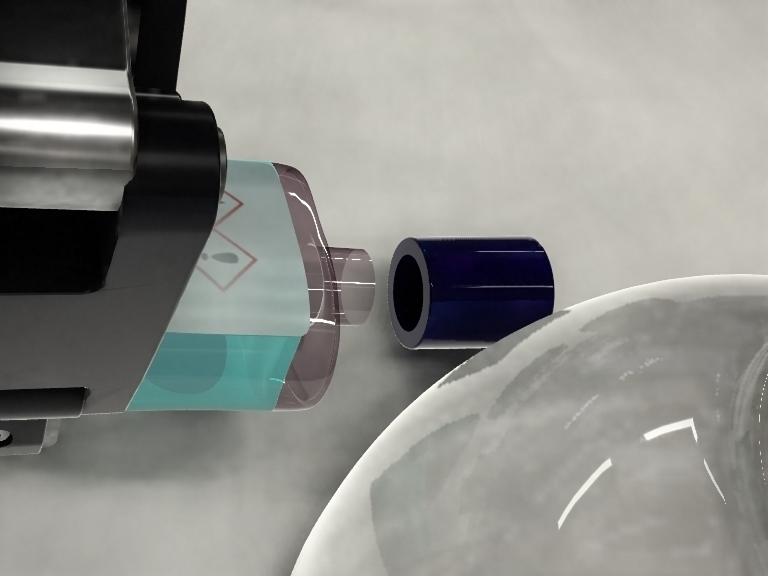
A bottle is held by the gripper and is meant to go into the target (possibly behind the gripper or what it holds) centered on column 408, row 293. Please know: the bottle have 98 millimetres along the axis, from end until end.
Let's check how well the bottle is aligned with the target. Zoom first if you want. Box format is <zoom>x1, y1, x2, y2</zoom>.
<zoom>70, 146, 500, 576</zoom>
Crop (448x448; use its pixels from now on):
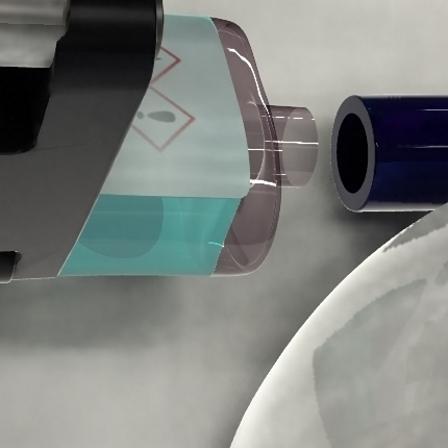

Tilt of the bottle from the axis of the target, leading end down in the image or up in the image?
Down

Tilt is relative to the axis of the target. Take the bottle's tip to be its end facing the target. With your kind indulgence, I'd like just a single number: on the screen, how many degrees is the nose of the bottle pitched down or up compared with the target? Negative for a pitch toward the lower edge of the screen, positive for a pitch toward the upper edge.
-3°

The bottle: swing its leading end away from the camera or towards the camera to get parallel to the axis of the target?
Towards

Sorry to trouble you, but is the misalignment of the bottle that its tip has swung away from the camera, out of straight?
Yes
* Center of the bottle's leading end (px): (299, 147)
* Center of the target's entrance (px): (352, 153)
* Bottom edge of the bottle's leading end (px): (298, 187)
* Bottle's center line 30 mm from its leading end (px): (143, 140)
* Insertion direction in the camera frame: [0.92, -0.02, 0.39]
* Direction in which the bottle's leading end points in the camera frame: [0.89, 0.04, 0.46]
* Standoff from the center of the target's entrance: 11 mm
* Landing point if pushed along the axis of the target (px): (355, 146)
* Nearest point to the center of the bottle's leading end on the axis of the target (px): (297, 154)
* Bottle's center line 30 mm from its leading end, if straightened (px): (139, 149)
